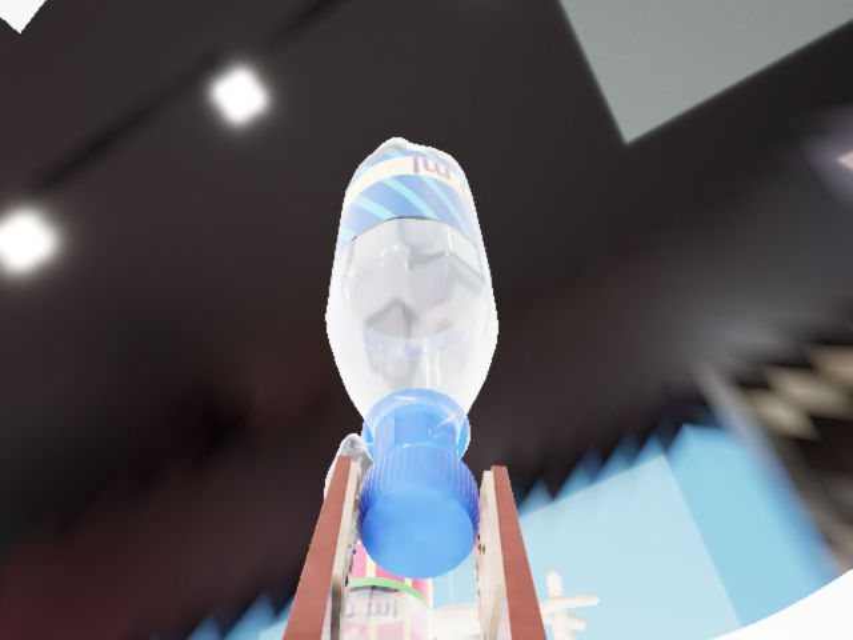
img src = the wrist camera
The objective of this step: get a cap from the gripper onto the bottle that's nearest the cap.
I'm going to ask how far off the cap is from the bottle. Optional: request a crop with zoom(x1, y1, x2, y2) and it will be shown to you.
zoom(310, 360, 550, 600)
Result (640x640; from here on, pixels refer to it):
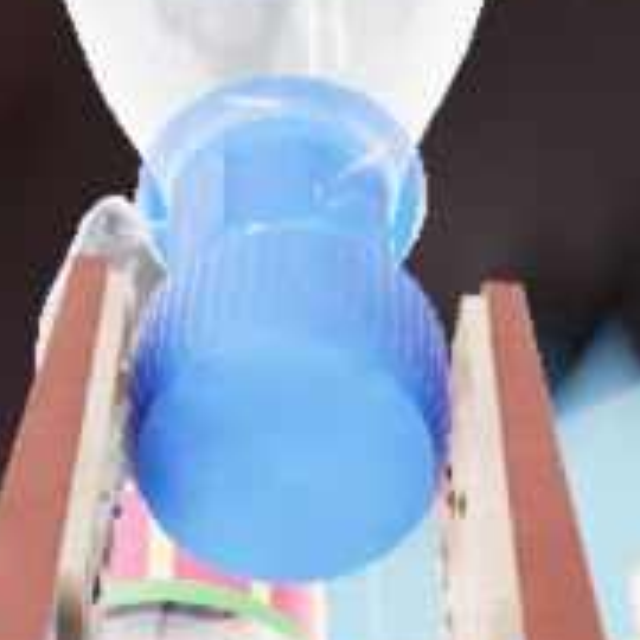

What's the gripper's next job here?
Swing the cap's tail end 3 degrees right and 7 degrees farther from the camera, pivoting on its leading end. Shift the cap 3.0 mm farther from the camera. Then guide it straight on.

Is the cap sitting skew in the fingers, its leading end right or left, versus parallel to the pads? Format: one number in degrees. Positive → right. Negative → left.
0
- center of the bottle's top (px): (285, 300)
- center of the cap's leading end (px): (290, 359)
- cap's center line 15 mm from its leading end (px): (285, 460)
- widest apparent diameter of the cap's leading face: 312 px
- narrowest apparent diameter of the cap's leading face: 256 px
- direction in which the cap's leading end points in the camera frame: [0.02, -0.40, 0.92]
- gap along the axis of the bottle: 12.0 mm
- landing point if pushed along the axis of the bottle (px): (287, 277)
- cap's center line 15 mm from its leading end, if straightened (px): (294, 475)
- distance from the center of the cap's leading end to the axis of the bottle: 3.0 mm
